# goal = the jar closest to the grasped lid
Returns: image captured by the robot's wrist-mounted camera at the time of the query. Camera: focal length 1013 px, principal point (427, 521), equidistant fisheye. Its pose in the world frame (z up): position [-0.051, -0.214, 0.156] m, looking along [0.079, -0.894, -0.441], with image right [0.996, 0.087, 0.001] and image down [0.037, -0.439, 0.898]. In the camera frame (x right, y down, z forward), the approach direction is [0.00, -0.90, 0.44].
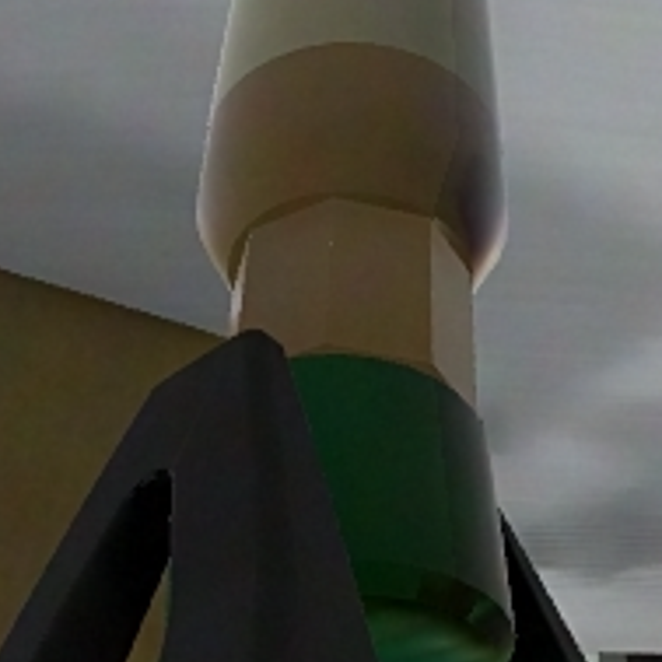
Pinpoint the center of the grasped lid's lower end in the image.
(333, 465)
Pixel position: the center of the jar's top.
(344, 423)
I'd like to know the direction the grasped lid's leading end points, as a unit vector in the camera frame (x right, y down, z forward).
[-0.07, -0.82, 0.56]
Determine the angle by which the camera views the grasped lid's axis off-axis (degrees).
52°
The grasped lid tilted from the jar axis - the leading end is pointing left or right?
Left
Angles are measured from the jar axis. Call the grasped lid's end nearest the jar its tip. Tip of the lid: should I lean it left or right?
Right.
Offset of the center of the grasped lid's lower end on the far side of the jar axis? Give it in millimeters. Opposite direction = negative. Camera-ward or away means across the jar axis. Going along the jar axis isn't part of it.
-0.3
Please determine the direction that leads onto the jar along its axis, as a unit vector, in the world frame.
[0.00, 0.00, -1.00]
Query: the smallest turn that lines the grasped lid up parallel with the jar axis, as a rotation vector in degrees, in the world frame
[8, -3, 0]
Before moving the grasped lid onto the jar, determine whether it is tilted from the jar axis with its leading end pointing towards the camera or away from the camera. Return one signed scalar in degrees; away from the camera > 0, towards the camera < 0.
8
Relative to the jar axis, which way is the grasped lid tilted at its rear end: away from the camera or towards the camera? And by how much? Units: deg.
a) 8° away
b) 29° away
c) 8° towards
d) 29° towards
c
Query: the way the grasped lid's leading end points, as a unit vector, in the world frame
[-0.06, -0.15, -0.99]
